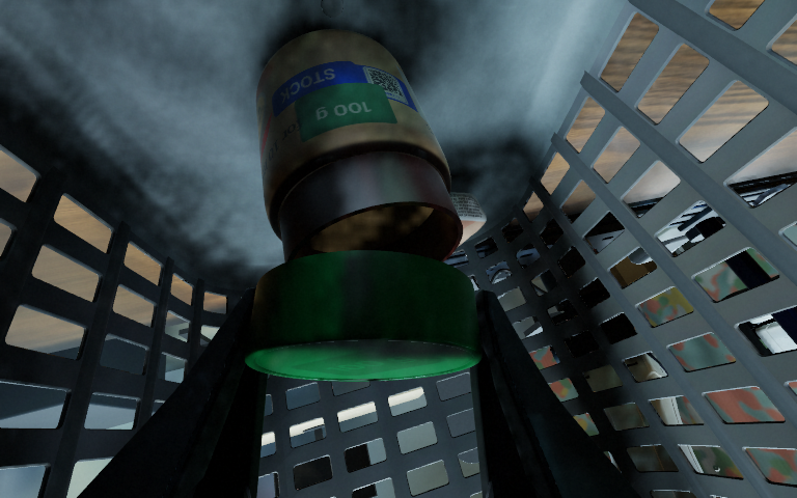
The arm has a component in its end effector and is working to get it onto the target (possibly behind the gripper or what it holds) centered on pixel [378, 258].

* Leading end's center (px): (368, 299)
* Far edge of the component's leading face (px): (377, 328)
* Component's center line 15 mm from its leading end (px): (367, 347)
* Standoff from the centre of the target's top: 11.8 mm
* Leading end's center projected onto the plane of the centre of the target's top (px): (360, 268)
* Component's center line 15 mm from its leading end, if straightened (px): (379, 345)

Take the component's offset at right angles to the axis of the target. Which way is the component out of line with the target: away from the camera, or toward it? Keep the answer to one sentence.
It is out of line away from the camera.

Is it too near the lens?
No

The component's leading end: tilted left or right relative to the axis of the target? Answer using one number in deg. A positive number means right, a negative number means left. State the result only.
+14.0

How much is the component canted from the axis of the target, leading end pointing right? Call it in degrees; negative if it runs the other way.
+14.0
